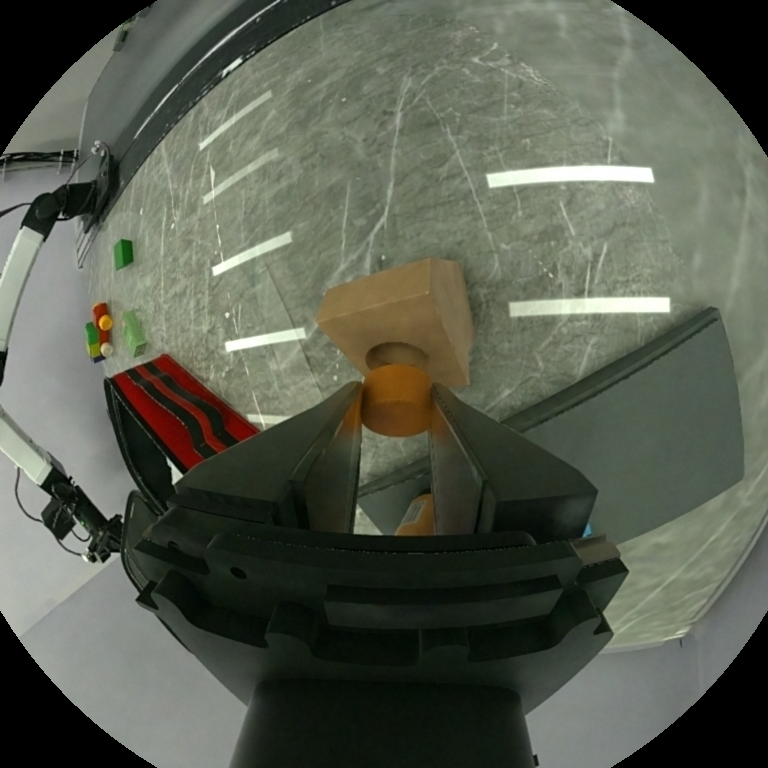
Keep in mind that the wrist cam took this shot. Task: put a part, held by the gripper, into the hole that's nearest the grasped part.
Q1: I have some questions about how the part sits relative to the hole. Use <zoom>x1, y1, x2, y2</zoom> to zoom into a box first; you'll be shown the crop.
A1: <zoom>320, 270, 500, 450</zoom>
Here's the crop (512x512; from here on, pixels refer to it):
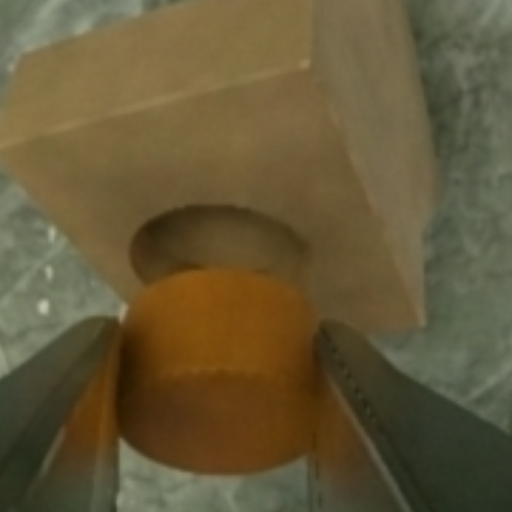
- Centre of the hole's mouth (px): (222, 265)
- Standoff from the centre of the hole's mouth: 16 mm
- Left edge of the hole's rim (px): (128, 254)
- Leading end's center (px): (222, 335)
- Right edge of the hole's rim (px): (315, 276)
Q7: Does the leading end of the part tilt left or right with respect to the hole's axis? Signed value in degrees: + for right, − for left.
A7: -4
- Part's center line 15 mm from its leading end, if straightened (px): (210, 433)
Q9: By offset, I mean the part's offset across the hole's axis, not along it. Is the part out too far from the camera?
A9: No
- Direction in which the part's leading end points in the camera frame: [0.05, -0.80, 0.60]
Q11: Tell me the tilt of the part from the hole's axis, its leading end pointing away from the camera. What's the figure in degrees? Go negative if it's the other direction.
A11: 6
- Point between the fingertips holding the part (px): (218, 425)
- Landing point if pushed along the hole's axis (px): (233, 242)
